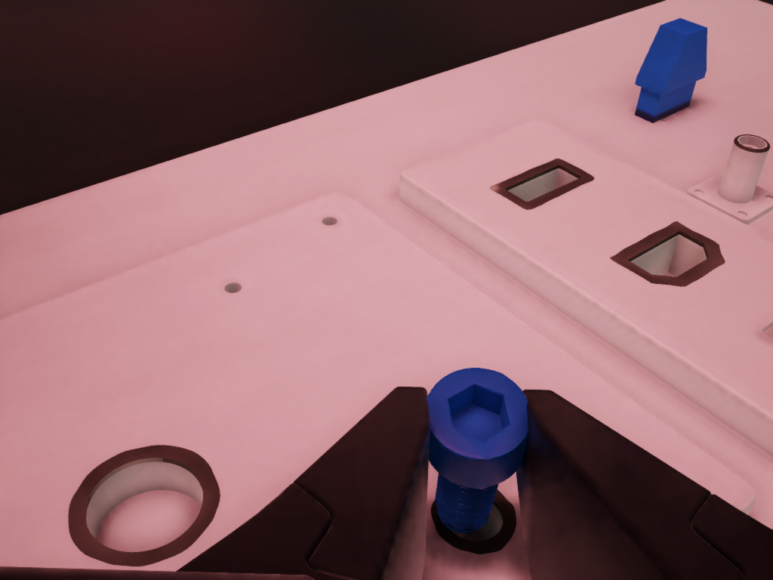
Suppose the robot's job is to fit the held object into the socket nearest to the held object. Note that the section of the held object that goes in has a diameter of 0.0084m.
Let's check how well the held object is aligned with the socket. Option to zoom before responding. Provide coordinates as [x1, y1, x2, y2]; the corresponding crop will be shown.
[320, 270, 610, 560]
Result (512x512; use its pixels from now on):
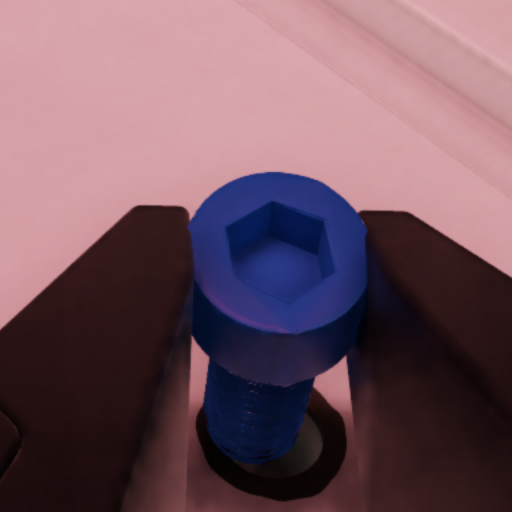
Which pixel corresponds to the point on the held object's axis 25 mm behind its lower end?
(276, 272)
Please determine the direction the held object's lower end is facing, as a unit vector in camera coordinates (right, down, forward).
[0.00, 0.61, 0.79]
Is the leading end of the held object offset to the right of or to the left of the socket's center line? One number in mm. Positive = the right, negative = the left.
-1.8
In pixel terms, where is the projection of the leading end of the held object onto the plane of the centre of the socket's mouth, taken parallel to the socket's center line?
(249, 432)
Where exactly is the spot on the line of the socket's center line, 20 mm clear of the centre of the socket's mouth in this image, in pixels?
(296, 271)
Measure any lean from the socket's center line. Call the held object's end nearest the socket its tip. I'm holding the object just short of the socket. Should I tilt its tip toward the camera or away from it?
Toward the camera.
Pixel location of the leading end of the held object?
(251, 416)
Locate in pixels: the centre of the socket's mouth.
(271, 433)
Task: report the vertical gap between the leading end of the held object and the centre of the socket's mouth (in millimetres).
2.2 mm
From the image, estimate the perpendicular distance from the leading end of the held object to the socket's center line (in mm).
1.8 mm
